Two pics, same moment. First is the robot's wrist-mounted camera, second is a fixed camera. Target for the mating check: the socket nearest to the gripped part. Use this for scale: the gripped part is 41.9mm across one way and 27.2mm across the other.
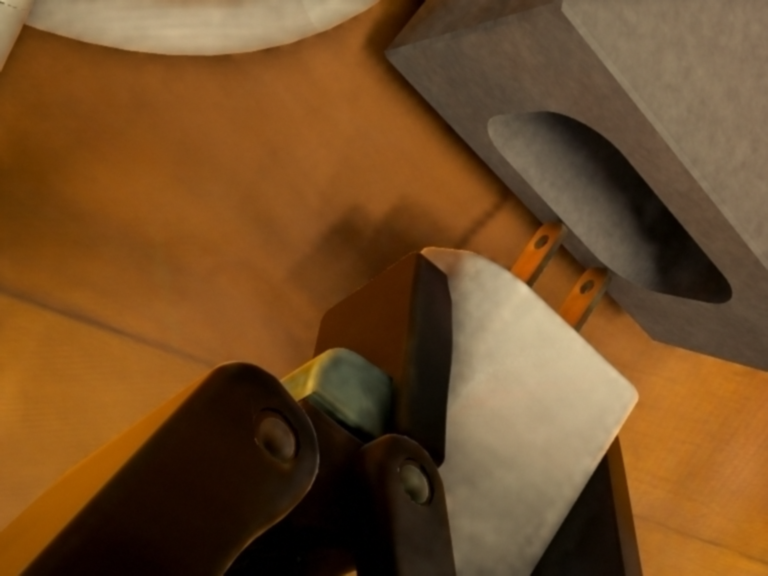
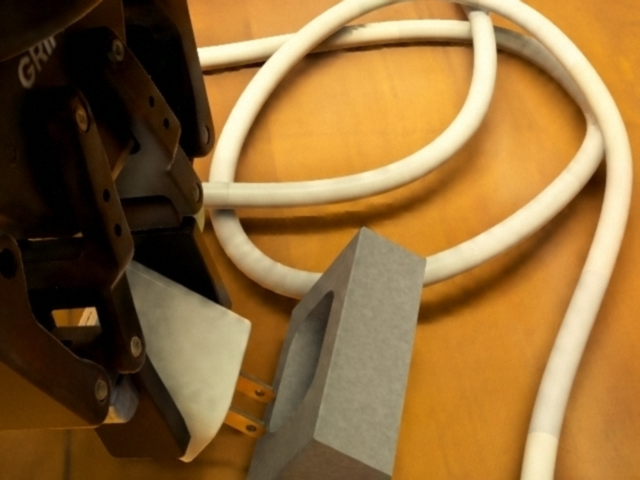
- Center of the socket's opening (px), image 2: [301, 359]
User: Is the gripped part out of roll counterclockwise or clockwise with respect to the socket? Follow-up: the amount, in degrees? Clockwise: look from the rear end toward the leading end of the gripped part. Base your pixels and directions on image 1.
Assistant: 1.0° counterclockwise
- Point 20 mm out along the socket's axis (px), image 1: [530, 318]
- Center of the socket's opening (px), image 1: [606, 212]
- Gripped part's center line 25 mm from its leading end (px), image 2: [191, 376]
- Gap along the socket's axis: 0 mm
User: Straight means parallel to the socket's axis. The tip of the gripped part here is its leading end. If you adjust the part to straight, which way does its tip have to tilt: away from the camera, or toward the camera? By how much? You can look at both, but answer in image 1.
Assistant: Toward the camera, 1.5 degrees
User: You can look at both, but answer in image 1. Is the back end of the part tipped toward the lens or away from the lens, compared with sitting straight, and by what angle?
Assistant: Toward the lens, 1.5°
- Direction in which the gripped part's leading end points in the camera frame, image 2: [0.85, 0.47, 0.25]
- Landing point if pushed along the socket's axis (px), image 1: [581, 246]
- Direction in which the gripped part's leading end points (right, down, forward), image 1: [0.57, -0.80, 0.19]
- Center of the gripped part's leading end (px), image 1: [580, 247]
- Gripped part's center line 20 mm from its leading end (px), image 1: [517, 341]
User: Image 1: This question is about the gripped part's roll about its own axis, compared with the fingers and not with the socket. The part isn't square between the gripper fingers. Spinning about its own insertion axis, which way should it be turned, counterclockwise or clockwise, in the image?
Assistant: clockwise
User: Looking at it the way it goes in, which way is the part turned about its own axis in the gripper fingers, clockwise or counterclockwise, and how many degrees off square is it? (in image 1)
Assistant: 1.6° counterclockwise
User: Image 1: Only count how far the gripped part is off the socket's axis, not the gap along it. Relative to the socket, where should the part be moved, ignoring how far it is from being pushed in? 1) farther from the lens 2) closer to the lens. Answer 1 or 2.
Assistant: 2
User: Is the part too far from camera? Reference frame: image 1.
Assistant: Yes
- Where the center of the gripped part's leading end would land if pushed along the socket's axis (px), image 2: [269, 415]
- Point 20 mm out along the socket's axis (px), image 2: [239, 328]
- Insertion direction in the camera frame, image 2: [0.87, 0.45, 0.21]
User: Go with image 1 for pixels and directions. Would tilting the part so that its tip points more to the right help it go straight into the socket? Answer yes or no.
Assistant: yes
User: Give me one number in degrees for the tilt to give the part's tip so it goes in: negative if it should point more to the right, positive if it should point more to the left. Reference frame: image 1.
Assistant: -2.3°
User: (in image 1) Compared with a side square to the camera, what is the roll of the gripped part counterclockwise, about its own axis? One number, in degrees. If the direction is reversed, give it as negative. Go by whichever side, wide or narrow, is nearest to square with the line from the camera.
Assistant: -34.2
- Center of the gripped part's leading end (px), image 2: [269, 415]
